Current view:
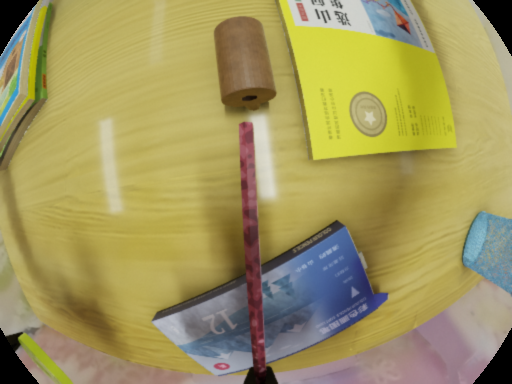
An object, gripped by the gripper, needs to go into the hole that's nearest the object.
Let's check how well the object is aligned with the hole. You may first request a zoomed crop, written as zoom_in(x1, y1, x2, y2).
zoom_in(160, 10, 340, 190)
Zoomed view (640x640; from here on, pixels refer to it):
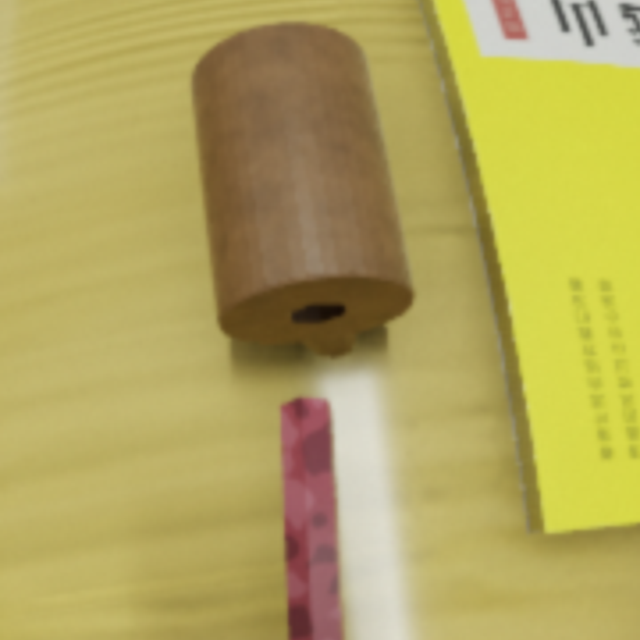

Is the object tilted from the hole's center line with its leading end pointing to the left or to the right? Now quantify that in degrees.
5.0° right

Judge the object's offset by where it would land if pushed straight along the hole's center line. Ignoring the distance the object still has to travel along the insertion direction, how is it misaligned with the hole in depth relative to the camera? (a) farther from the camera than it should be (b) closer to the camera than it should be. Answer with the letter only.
b

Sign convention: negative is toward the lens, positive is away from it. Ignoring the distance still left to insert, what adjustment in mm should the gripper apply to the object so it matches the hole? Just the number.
16.6

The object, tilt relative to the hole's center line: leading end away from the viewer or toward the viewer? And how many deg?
13.7° away

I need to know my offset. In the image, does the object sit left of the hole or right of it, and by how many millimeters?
Left of it, 3.4 mm

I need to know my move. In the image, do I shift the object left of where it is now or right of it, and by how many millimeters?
Right of it, 3.4 mm
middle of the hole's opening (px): (317,313)
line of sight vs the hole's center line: 71.3°
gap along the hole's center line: 18.3 mm
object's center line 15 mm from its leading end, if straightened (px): (323,521)
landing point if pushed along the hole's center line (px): (287,279)
